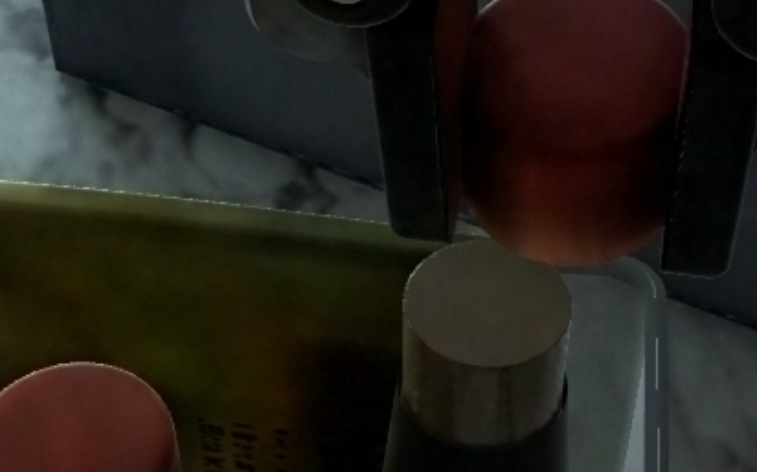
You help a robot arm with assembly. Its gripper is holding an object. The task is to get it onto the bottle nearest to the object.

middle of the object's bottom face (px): (571, 172)
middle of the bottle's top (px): (487, 300)
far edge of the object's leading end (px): (576, 85)
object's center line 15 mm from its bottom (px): (577, 88)
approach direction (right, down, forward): [0.06, 0.68, 0.73]
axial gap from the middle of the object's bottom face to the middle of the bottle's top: 28.2 mm
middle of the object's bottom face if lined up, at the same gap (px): (496, 141)
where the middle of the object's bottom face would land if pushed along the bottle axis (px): (555, 332)
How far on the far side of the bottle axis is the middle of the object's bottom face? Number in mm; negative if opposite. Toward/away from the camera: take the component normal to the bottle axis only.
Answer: -4.2
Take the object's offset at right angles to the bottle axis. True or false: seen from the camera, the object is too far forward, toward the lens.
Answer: True
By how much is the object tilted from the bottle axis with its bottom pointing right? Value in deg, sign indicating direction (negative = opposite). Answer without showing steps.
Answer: 1
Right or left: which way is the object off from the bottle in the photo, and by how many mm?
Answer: Right, 8.6 mm
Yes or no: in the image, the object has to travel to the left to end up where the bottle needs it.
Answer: Yes
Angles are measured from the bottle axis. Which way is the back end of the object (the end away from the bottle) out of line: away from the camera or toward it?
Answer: Toward it
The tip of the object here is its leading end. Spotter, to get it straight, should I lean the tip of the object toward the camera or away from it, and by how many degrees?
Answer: Toward the camera, 9°
